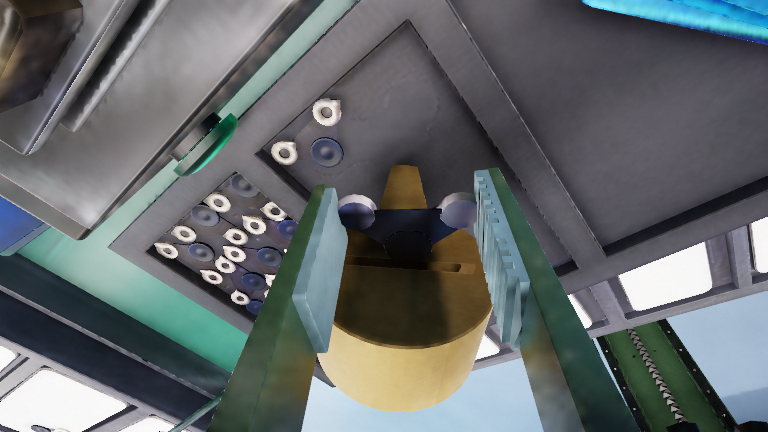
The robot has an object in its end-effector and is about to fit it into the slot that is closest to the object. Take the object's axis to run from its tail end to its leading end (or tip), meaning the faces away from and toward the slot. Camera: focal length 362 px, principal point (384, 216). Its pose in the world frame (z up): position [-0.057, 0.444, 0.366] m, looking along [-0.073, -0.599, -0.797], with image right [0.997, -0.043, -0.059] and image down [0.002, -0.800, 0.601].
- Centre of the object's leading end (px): (408, 261)
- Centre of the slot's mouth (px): (401, 264)
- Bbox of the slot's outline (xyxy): [341, 255, 461, 272]
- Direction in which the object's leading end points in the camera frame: [0.05, 0.75, 0.65]
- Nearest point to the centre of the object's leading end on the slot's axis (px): (402, 261)
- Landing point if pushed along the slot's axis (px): (408, 264)
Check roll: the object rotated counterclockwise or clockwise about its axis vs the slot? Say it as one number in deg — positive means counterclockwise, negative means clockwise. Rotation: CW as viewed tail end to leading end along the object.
+1
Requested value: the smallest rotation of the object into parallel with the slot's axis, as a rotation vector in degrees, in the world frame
[-4, 0, -5]
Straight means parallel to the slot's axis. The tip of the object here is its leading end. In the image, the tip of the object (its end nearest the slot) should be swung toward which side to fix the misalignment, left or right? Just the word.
left
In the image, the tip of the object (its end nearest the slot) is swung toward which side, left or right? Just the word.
right
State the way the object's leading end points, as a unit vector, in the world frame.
[0.01, -1.00, -0.07]
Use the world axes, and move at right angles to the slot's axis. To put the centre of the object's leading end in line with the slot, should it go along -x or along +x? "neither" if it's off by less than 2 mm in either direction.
-x
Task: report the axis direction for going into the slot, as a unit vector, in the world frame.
[-0.08, -1.00, 0.00]
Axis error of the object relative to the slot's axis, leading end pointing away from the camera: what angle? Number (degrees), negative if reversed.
+4
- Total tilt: 6 degrees
